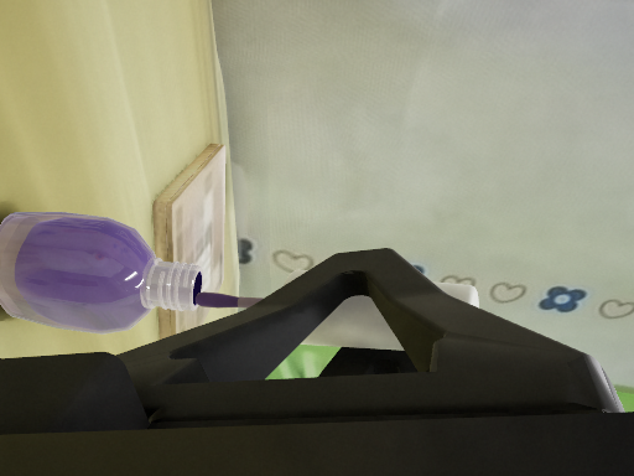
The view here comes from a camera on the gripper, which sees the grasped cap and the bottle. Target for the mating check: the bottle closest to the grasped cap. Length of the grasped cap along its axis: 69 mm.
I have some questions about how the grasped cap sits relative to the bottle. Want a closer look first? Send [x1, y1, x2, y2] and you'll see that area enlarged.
[150, 230, 280, 360]
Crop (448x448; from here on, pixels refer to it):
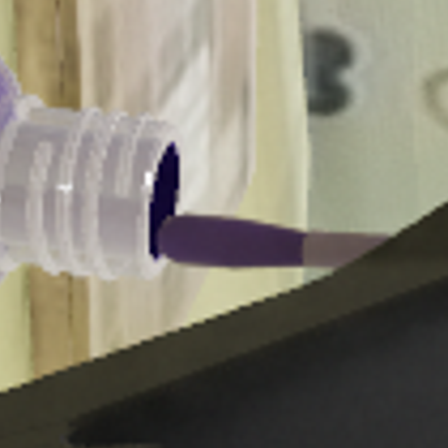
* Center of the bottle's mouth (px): [165, 201]
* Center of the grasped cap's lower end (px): [168, 238]
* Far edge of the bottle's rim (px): [179, 203]
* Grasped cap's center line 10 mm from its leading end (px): [282, 246]
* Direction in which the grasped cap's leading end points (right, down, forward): [-0.91, -0.02, 0.41]
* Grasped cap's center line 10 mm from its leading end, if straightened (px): [301, 255]
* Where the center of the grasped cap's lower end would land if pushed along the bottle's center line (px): [141, 234]

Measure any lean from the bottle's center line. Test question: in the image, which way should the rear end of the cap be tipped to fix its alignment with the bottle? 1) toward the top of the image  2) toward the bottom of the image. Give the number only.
2

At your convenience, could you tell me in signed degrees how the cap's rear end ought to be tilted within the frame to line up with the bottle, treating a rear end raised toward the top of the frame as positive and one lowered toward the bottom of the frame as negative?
-3°

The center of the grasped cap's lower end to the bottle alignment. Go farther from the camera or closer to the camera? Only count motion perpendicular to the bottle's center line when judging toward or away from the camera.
Farther

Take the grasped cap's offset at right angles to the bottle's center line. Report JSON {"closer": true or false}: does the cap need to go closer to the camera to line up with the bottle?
{"closer": false}

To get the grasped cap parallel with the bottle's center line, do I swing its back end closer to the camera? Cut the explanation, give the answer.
No
